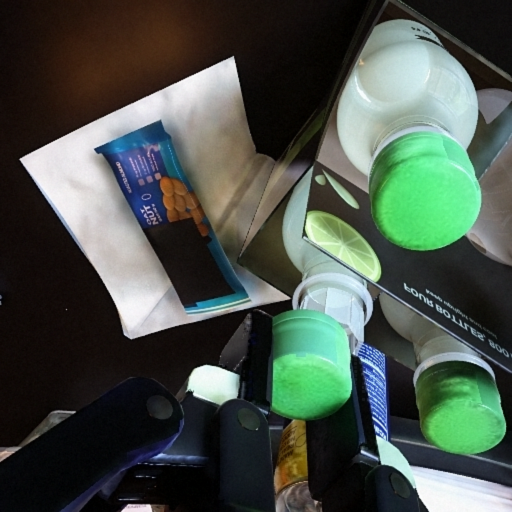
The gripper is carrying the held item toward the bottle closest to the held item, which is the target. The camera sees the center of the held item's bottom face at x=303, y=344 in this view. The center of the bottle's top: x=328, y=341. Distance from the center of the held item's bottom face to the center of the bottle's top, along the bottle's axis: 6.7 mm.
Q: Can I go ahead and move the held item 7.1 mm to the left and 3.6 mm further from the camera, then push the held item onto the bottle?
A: No. That move goes the wrong way. Tilt the held item's back end 7° to the left, pivoting on its leading end. Shift the held item 7.1 mm to the right and 3.6 mm further from the camera. Then guide it straight on.
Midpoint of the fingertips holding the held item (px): x=288, y=354
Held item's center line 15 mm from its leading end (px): x=303, y=383
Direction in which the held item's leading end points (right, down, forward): [0.08, -0.53, 0.84]
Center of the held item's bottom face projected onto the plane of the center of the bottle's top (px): x=305, y=328
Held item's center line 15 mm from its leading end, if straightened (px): x=296, y=382
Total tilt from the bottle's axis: 7°
